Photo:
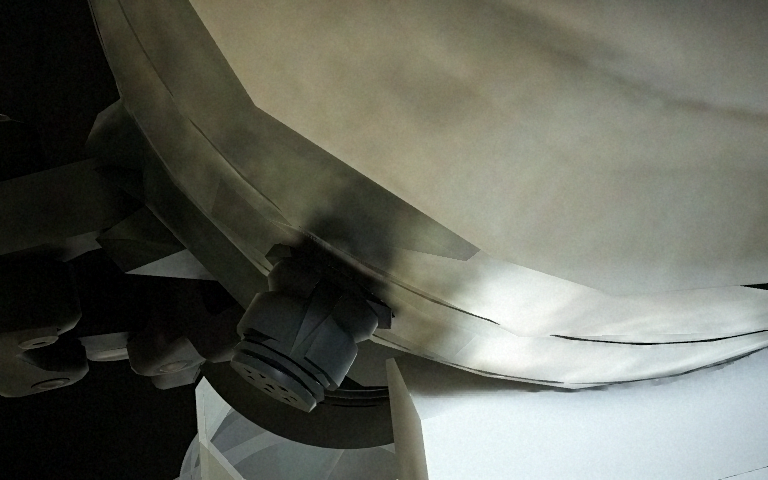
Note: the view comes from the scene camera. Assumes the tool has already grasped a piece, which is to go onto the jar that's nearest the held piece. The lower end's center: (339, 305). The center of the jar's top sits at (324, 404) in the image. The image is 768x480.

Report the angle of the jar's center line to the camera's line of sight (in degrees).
41.7°
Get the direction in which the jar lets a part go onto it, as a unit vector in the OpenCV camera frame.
[-0.02, 0.72, 0.69]
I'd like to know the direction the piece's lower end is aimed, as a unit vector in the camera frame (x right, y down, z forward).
[-0.11, 0.50, 0.86]
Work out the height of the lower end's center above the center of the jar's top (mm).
32 mm
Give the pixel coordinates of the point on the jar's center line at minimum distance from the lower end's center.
(325, 276)
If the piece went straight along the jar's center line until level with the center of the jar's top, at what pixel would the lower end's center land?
(338, 433)
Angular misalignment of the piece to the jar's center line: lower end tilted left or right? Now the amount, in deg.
Left, 4.8°
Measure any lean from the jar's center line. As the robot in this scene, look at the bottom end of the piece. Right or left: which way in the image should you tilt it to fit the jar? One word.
right
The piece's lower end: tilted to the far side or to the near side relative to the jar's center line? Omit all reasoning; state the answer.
Far side
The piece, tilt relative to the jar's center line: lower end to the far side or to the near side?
Far side
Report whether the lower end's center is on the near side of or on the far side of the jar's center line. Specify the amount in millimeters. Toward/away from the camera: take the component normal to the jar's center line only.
Near side, 7 mm
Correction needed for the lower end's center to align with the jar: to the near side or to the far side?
Far side
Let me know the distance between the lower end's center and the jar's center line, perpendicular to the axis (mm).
7 mm
